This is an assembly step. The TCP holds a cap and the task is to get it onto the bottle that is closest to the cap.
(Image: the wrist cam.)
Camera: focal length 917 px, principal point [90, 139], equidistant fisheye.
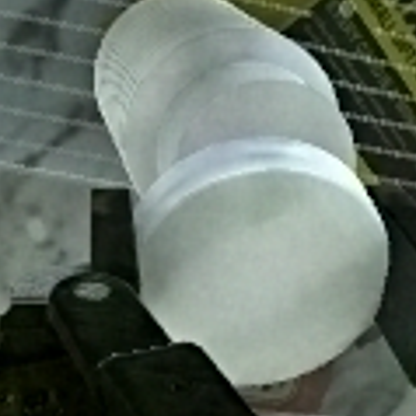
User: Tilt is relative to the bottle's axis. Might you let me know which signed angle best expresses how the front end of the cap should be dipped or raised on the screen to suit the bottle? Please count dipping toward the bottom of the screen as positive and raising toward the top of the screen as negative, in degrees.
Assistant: +9°
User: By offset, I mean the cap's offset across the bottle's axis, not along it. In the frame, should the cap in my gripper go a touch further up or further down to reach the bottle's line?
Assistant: up
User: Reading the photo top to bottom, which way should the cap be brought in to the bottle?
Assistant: Toward the top
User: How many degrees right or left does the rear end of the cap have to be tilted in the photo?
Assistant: 5° right.
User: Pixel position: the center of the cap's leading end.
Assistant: [251, 250]
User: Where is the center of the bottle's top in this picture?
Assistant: [266, 173]
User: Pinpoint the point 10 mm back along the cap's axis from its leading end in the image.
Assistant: [260, 283]
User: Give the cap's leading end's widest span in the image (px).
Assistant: 256 px
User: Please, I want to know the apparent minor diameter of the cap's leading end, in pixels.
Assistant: 208 px
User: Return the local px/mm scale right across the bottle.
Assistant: 4.5
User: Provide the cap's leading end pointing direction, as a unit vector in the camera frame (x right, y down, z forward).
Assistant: [-0.01, -0.45, 0.89]
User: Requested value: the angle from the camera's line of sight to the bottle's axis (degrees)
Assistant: 26°
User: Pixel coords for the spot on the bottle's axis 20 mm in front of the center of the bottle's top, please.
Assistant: [296, 208]
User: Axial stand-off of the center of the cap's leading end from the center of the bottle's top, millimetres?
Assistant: 28.5 mm
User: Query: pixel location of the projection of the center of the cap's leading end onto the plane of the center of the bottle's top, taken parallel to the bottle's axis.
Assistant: [214, 195]
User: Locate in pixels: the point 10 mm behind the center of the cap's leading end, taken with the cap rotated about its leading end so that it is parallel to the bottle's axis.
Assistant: [266, 274]
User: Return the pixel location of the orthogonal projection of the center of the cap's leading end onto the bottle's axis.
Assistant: [310, 225]
